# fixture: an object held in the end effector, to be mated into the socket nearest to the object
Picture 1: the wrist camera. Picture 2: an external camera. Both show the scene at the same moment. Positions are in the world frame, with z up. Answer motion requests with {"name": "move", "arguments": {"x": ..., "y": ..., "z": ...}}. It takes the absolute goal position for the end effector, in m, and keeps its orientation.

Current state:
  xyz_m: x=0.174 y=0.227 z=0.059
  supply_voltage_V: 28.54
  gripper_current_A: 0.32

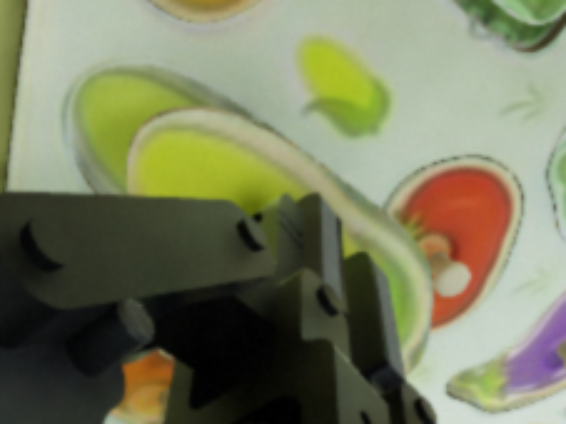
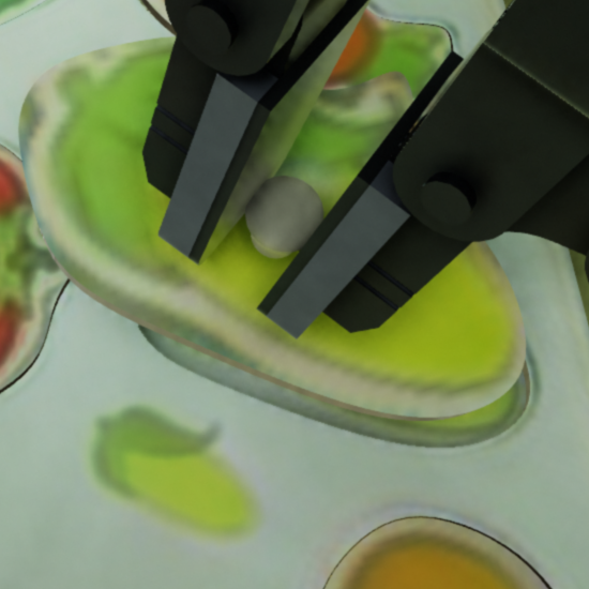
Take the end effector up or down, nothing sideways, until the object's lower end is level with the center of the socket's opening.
{"name": "move", "arguments": {"x": 0.174, "y": 0.227, "z": 0.023}}
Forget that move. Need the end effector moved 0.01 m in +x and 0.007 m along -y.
{"name": "move", "arguments": {"x": 0.184, "y": 0.220, "z": 0.059}}
